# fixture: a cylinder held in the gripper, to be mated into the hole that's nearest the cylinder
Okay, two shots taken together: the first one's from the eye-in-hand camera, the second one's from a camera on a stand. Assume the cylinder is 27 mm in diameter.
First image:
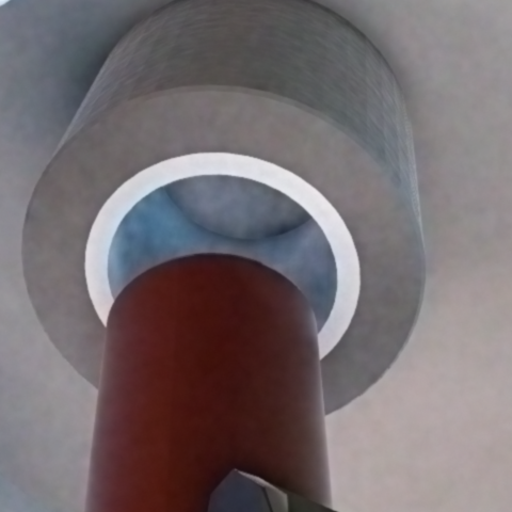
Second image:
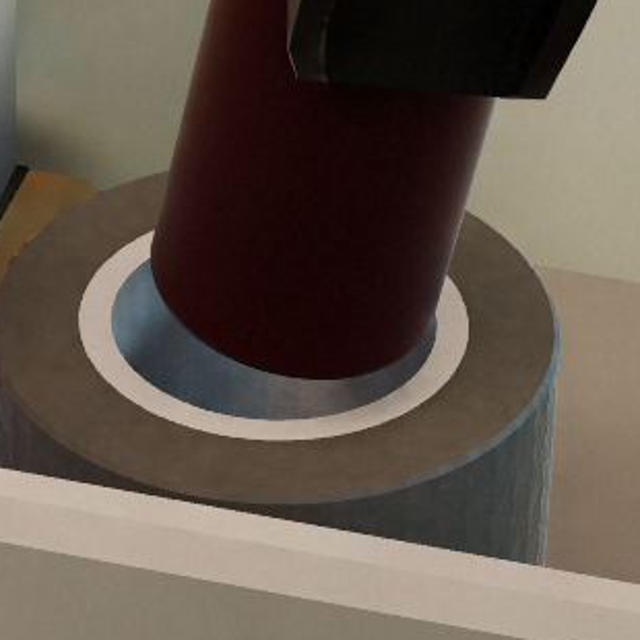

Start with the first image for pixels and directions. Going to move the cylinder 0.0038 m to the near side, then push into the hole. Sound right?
Not yet. Swing the cylinder's tail end 7 deg left and 8 deg to the near side, pivoting on its leading end. Then make that move, and push it straight in.
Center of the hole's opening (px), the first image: (222, 279)
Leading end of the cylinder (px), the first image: (212, 331)
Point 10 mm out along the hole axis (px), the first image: (213, 320)
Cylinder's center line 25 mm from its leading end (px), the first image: (209, 484)
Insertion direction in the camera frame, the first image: [0.05, -0.52, 0.85]
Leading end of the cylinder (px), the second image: (291, 283)
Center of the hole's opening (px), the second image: (273, 320)
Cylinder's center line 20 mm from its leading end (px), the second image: (335, 119)
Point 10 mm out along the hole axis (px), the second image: (276, 234)
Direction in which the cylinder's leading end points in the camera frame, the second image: [-0.20, 0.76, 0.61]
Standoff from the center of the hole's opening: 0.0069 m
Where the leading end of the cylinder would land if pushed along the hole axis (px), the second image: (289, 343)
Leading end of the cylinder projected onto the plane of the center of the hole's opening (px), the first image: (218, 303)
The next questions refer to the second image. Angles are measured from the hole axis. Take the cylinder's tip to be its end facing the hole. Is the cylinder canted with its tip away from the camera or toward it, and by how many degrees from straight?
Tip away from the camera, 5°
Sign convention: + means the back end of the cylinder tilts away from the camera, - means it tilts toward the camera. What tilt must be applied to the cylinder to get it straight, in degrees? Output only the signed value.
+5
